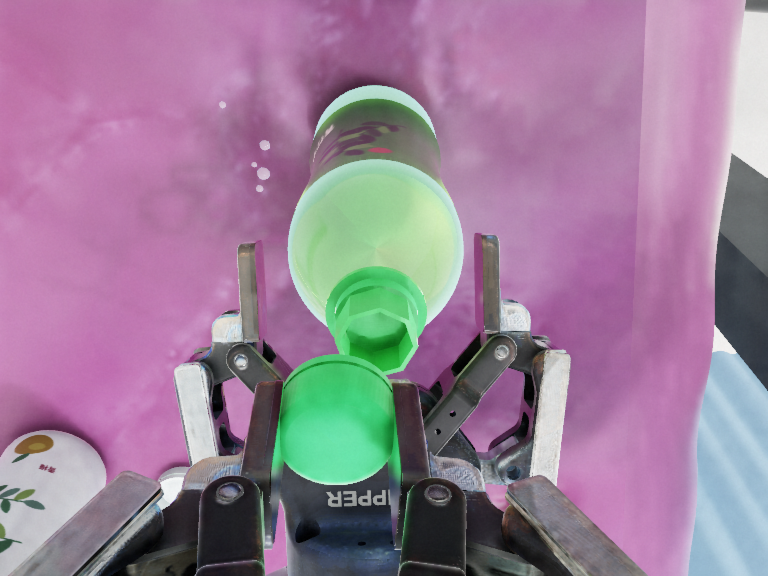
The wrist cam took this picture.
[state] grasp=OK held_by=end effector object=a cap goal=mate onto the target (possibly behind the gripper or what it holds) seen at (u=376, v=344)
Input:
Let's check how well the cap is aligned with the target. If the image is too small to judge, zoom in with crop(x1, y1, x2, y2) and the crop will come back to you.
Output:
crop(210, 230, 480, 500)
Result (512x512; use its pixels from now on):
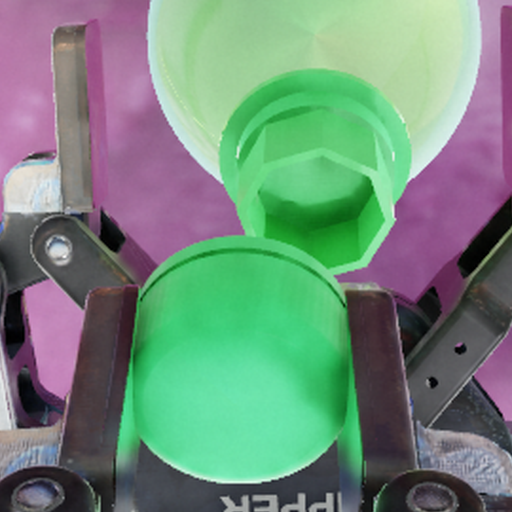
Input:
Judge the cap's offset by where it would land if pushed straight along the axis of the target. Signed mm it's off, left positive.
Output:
10.1 mm
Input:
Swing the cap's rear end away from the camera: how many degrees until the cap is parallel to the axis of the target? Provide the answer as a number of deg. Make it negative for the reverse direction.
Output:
-1
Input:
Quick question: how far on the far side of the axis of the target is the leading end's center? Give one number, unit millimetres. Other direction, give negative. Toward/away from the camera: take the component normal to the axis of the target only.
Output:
-0.4
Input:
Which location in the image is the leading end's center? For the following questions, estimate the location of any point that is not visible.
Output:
(243, 325)
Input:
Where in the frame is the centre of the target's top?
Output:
(315, 216)
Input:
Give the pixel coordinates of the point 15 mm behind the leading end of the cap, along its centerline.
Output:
(238, 398)
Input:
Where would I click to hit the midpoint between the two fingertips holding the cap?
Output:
(240, 340)
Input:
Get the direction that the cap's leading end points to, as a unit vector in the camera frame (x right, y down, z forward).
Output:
[-0.02, -0.49, 0.87]
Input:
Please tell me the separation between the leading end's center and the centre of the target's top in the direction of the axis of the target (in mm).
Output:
28.7 mm
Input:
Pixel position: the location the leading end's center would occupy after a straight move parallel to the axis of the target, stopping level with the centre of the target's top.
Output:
(250, 212)
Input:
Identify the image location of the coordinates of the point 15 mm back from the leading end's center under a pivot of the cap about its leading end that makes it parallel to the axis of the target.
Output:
(238, 396)
